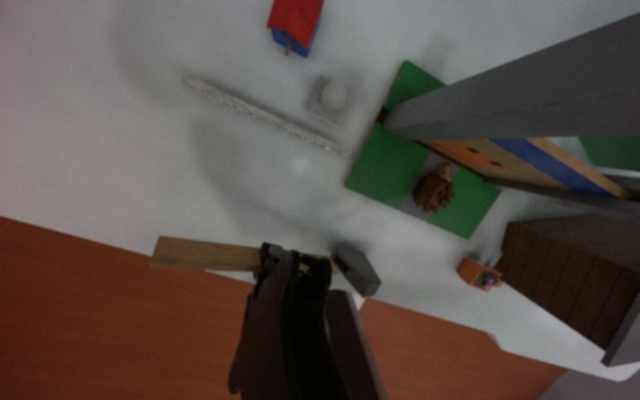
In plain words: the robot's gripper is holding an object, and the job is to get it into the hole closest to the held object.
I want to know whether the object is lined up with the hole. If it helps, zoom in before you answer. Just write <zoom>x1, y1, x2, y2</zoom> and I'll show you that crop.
<zoom>280, 200, 380, 300</zoom>
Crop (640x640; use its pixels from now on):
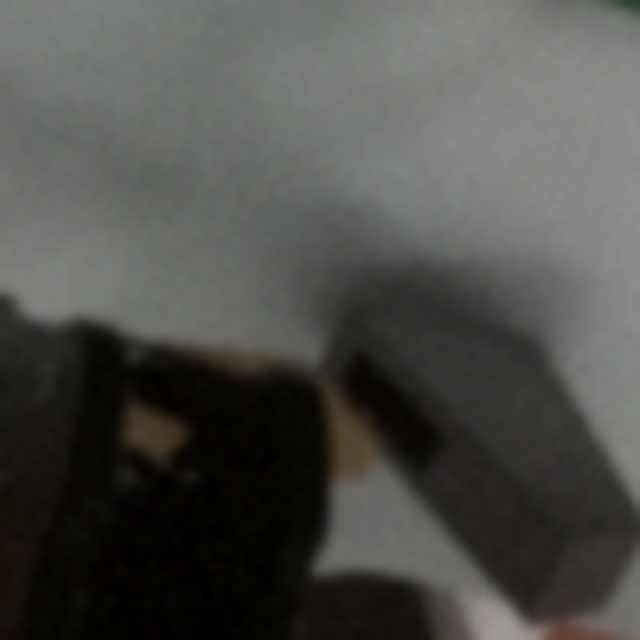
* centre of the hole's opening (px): (388, 408)
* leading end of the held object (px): (332, 417)
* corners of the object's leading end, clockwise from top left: (305, 355), (382, 448), (362, 484), (287, 388)
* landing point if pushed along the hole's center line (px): (419, 411)
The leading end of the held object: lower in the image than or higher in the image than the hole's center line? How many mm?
lower, 0.9 mm
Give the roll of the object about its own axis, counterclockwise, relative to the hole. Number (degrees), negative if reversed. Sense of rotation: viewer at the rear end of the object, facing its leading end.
1
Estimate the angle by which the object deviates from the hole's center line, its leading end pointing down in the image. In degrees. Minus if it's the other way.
6
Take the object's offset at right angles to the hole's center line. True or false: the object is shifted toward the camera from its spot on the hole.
True
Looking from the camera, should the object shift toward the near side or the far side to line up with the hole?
Far side
